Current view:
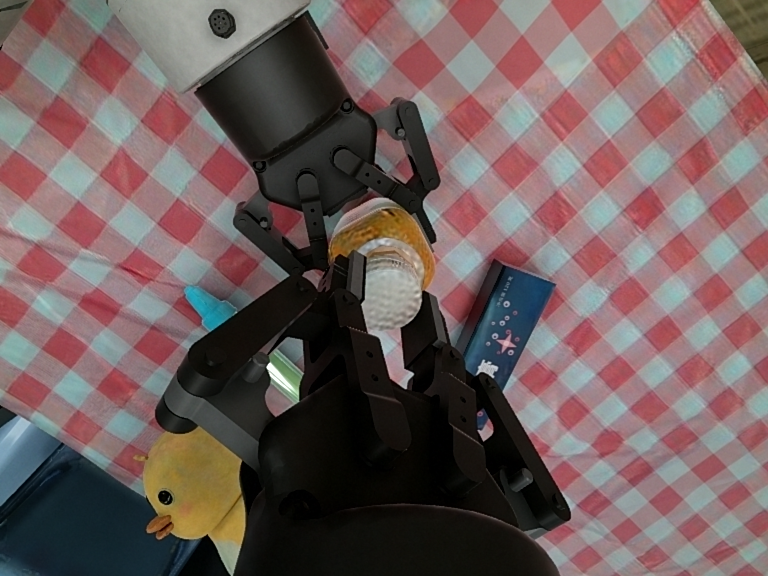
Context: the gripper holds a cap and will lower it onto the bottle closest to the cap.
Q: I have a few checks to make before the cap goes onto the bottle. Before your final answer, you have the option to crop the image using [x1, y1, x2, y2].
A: [320, 230, 430, 340]
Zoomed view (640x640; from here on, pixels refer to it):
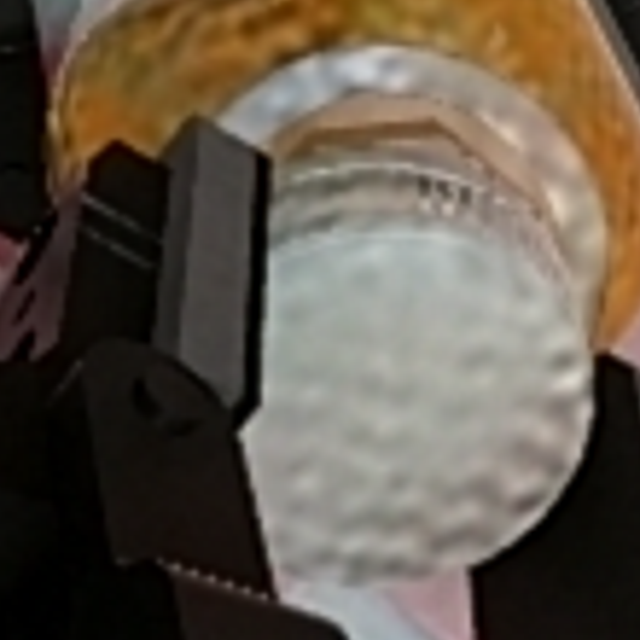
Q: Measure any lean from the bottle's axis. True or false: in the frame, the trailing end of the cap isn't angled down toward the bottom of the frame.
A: False
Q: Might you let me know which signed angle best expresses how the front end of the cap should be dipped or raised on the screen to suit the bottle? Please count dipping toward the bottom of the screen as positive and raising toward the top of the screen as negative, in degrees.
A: +14.6°
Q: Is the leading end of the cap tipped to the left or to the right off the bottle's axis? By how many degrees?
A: Left, 1.0°
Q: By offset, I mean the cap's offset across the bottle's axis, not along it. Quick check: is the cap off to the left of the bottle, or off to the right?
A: It's off to the left.
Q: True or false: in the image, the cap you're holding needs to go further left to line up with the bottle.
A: False
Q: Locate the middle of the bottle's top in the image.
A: [393, 299]
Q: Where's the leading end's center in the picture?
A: [364, 333]
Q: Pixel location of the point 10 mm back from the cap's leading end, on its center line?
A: [373, 394]
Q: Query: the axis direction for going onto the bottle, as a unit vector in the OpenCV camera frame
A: [-0.06, -0.26, 0.96]
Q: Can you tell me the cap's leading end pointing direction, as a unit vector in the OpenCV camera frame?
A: [-0.08, -0.50, 0.87]
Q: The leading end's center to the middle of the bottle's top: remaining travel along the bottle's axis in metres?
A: Can't tell exactly from nearly end-on: roughly 0.0020 to 0.0250 m. A side view would help.
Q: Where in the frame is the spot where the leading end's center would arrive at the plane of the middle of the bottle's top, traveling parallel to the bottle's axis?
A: [357, 303]
